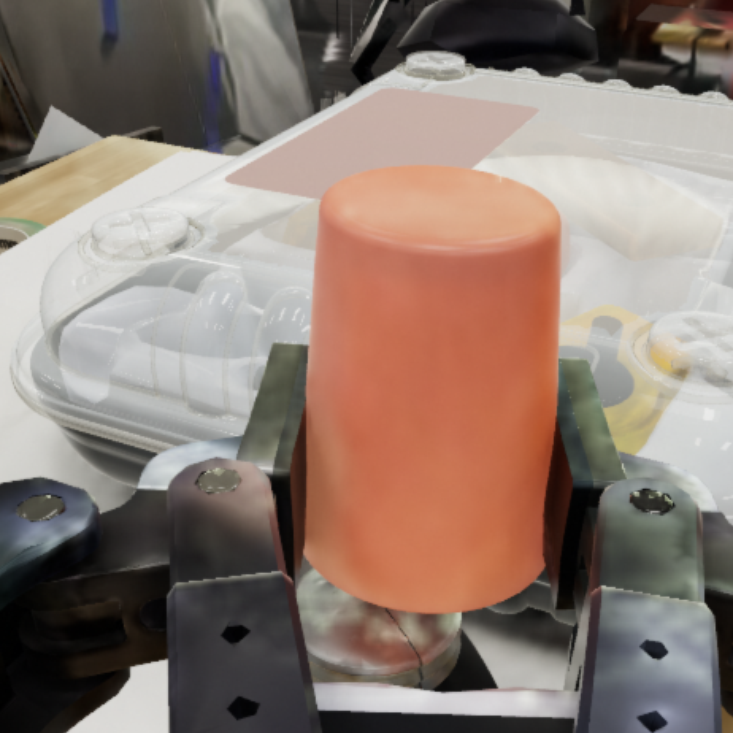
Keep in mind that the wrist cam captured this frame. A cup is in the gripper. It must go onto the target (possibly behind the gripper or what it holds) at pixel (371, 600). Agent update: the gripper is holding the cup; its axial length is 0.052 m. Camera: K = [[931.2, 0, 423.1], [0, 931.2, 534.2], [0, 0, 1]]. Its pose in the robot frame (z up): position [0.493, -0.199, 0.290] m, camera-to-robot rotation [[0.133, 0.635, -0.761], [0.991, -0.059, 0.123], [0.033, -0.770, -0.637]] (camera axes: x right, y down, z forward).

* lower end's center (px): (424, 529)
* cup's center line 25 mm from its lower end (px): (431, 391)
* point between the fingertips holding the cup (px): (427, 402)
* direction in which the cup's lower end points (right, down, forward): [-0.04, 0.78, 0.62]
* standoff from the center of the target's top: 15.8 mm
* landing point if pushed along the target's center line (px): (421, 600)
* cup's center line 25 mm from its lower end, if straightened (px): (430, 392)
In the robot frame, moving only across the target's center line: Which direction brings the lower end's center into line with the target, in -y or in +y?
-y
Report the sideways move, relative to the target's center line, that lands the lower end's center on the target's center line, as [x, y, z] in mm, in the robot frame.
[-0.9, -8.4, 0.0]
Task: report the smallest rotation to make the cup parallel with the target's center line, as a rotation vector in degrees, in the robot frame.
[0, 1, 0]
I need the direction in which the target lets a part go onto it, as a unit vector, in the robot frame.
[0.00, 0.00, -1.00]
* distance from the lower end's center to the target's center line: 8.5 mm
